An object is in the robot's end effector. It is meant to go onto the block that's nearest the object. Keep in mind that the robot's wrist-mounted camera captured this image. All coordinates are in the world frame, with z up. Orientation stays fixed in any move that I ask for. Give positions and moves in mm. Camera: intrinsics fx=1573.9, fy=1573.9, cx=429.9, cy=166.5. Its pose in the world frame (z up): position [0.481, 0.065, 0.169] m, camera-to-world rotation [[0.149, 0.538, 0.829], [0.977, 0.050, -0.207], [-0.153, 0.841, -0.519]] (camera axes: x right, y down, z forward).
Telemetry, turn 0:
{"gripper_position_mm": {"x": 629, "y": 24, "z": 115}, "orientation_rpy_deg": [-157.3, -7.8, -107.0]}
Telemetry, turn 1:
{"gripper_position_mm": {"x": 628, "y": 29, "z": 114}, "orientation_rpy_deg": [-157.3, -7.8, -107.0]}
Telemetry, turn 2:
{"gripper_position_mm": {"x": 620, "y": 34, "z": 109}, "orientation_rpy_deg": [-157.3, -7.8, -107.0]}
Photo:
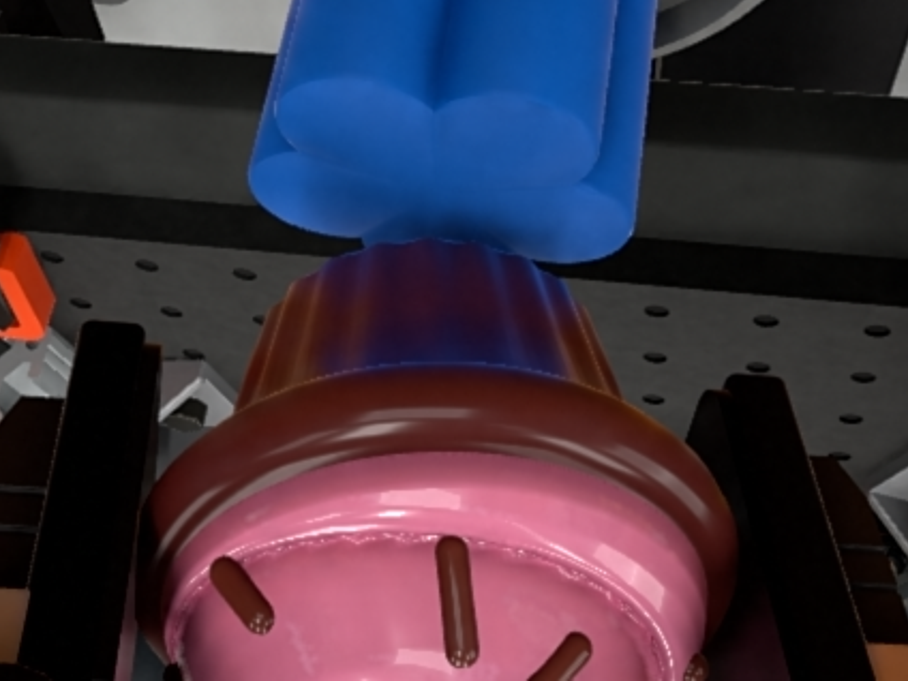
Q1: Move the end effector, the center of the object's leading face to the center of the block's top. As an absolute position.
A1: {"x": 608, "y": 35, "z": 98}

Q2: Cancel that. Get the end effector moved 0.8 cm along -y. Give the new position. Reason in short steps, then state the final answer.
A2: Now at {"x": 620, "y": 34, "z": 109}
Move by {"x": 0, "y": -8, "z": 0}
x: 620 + 0 = 620
y: 34 - 8 = 26
z: 109 + 0 = 109
Answer: {"x": 620, "y": 26, "z": 109}

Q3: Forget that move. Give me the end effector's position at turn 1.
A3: {"x": 628, "y": 29, "z": 114}

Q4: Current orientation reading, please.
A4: [-157.3, -7.8, -107.0]
